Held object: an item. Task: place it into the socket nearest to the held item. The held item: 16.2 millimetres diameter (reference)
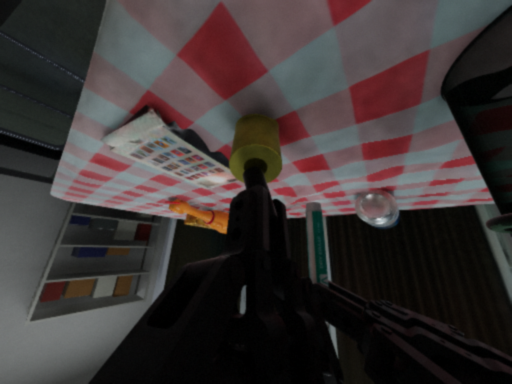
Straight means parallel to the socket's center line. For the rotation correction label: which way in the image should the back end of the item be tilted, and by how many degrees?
Left, 13.0°

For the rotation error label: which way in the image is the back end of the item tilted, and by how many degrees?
Right, 13.0°

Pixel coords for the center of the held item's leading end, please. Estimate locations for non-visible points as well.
(252, 174)

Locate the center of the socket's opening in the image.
(255, 167)

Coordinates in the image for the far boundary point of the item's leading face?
(252, 182)

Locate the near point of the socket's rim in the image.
(256, 158)

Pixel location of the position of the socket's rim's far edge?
(255, 176)

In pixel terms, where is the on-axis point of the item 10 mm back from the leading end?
(255, 183)

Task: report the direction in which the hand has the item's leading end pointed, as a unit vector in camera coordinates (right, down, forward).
[-0.21, -0.72, 0.66]

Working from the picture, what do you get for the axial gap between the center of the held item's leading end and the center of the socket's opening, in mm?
7.1

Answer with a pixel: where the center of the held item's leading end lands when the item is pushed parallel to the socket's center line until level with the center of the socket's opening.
(253, 168)

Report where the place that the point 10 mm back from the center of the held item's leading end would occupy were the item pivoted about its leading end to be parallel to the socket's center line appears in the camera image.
(252, 184)

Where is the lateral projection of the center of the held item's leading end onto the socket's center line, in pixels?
(255, 173)
